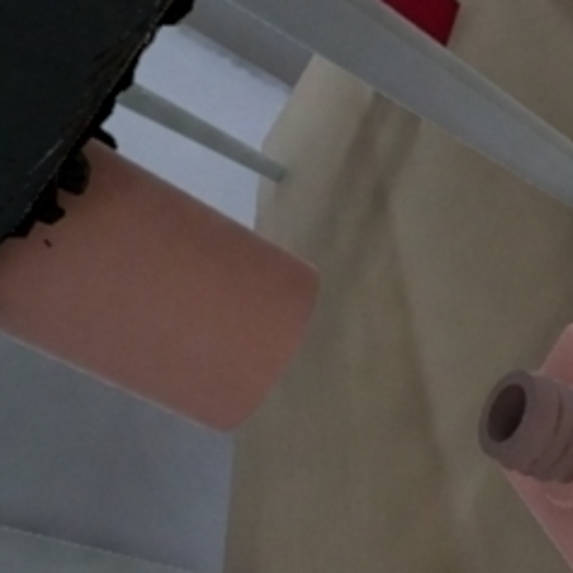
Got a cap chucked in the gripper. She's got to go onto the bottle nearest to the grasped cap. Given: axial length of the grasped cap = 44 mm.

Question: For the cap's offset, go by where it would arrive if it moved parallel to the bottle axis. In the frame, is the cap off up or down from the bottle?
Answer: down
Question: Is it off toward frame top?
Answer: No
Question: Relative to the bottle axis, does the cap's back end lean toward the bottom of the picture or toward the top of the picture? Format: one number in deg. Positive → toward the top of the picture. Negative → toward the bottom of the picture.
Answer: 6
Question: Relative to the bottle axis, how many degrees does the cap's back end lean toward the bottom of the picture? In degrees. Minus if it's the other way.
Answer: -6
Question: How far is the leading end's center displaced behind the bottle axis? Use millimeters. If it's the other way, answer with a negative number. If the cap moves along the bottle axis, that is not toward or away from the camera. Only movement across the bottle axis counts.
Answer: 1
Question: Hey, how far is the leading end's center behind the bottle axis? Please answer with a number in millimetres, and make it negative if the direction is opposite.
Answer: 1
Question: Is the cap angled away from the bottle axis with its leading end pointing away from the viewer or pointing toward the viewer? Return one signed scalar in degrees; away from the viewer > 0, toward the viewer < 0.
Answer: 1
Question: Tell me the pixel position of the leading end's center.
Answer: (264, 346)
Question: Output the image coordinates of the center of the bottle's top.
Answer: (506, 412)
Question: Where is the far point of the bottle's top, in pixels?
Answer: (483, 404)
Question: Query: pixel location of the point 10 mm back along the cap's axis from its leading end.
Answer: (157, 291)
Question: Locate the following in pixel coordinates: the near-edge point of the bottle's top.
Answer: (531, 422)
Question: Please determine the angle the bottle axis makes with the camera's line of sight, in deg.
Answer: 58
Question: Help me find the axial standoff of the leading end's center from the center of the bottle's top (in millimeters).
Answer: 26
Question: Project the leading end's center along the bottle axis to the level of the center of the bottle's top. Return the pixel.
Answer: (489, 435)
